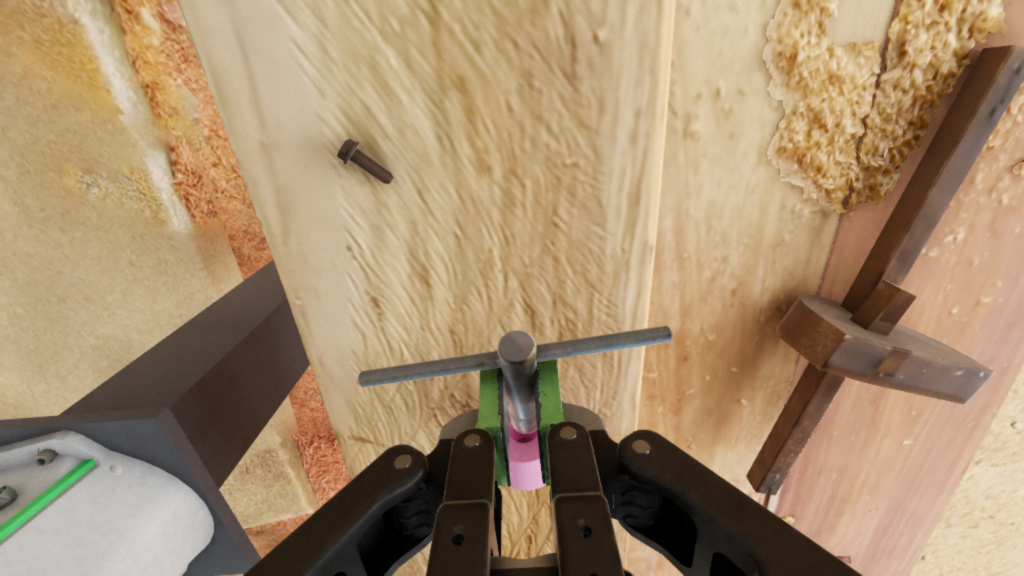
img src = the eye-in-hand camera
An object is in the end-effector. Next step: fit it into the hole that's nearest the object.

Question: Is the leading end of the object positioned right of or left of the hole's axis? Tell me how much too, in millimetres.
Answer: Right, 2 mm

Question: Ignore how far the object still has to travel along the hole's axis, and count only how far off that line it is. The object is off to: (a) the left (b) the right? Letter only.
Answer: b

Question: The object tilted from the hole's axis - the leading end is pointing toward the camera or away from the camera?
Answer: Away

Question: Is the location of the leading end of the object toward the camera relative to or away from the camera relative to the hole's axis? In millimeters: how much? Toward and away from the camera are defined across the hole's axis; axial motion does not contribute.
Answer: 0 mm
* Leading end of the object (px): (526, 419)
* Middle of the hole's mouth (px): (523, 428)
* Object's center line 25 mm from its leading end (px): (523, 401)
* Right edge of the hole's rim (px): (539, 426)
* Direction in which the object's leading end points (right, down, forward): [0.07, 0.57, 0.82]
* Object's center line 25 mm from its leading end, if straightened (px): (522, 388)
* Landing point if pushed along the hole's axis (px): (527, 428)
